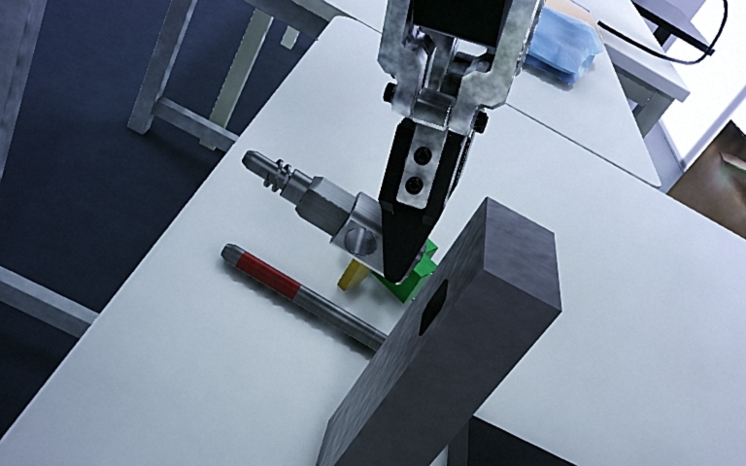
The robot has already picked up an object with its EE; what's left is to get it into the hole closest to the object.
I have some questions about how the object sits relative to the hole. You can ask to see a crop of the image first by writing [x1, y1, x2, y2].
[170, 120, 470, 420]
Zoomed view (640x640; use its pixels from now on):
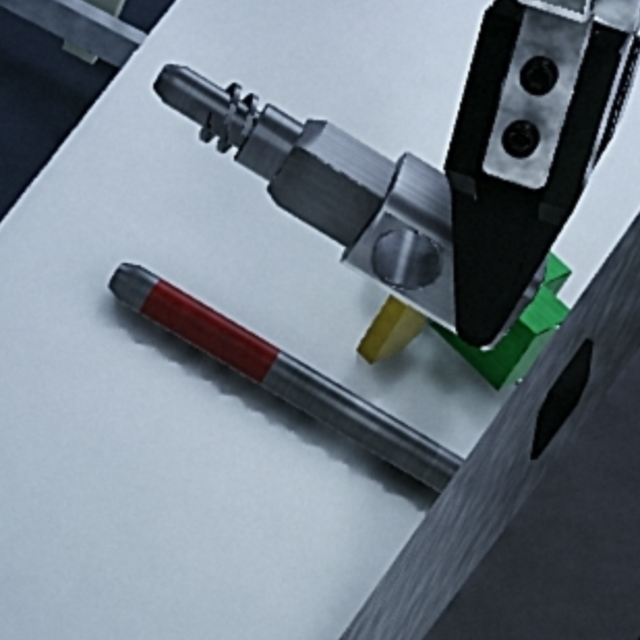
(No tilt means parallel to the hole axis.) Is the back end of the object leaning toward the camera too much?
Yes
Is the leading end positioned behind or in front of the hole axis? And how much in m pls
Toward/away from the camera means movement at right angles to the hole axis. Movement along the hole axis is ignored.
0.009 m behind
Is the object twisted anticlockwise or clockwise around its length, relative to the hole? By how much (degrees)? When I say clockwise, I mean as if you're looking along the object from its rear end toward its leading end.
1 deg clockwise
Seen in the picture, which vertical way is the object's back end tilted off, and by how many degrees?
Up, 3°
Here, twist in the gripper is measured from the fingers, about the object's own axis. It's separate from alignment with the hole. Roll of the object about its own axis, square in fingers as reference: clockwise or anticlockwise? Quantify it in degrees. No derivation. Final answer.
1 deg clockwise
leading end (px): (519, 296)
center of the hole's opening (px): (562, 397)
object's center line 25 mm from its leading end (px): (393, 218)
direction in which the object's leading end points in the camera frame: [0.84, 0.52, 0.15]
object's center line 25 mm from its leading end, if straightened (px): (388, 226)
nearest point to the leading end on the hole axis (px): (495, 362)
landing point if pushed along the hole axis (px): (584, 330)
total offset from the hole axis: 0.014 m
